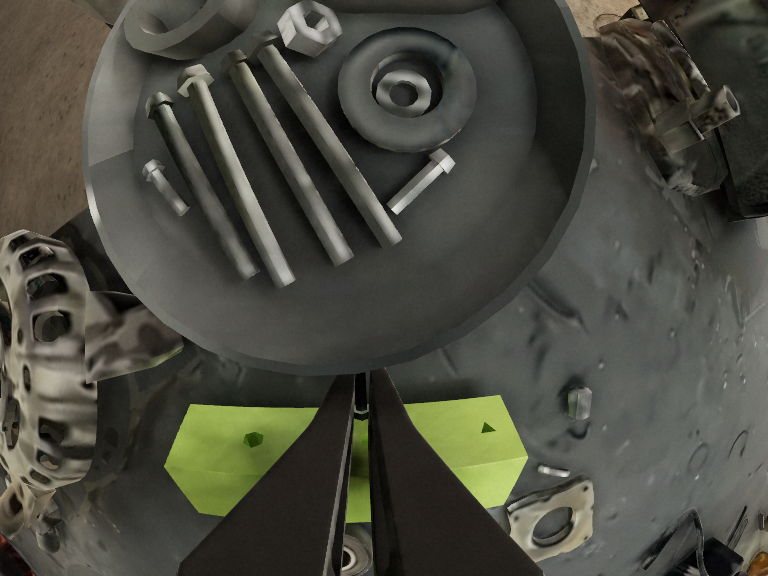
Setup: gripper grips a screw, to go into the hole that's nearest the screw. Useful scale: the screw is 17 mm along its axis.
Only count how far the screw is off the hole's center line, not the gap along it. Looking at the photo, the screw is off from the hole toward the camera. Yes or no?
No
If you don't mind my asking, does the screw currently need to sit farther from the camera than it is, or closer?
closer
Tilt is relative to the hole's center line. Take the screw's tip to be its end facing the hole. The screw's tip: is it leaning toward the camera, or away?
toward
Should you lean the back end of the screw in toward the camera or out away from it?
toward
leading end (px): [361, 415]
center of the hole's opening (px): [371, 439]
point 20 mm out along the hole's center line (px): [369, 397]
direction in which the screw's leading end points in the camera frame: [0.02, 0.97, 0.24]
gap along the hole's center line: 9.5 mm
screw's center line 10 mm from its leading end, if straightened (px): [360, 393]
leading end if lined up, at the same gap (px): [370, 421]
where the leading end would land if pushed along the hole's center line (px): [363, 434]
